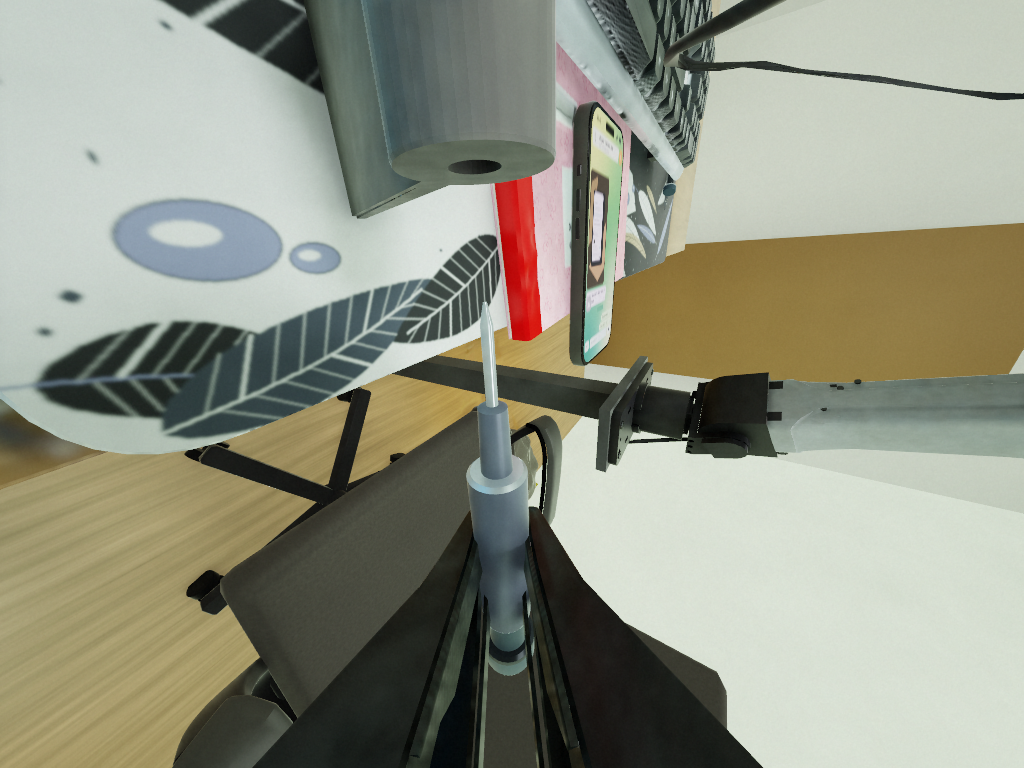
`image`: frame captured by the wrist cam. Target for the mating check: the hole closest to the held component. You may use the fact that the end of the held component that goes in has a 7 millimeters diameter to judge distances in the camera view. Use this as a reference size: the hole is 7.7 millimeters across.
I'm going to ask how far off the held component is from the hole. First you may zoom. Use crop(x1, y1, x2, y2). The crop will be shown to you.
crop(280, 80, 680, 480)
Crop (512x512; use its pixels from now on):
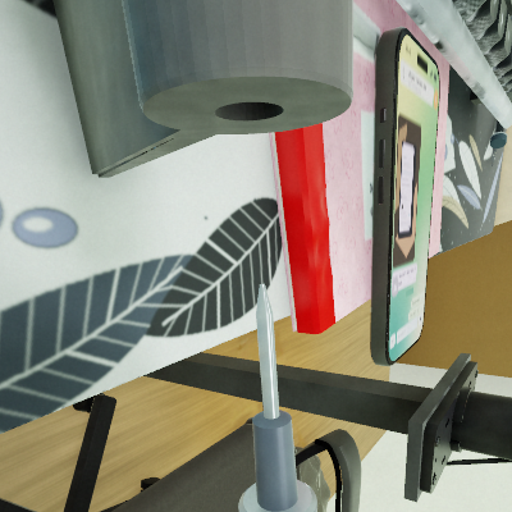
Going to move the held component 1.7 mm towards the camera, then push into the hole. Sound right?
Yes. It's already straight, so go ahead.
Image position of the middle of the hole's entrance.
(249, 112)
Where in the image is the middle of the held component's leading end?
(262, 284)
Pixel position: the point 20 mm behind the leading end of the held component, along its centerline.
(271, 415)
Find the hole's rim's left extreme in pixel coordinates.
(214, 113)
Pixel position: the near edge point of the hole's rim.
(248, 102)
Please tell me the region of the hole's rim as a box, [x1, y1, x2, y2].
[214, 102, 283, 120]
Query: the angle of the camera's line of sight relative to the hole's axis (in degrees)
77
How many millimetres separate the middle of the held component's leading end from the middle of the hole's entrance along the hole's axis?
19.1 mm
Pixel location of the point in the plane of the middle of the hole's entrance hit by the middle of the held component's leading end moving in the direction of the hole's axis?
(247, 116)
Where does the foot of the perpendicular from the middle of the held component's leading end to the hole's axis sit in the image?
(264, 285)
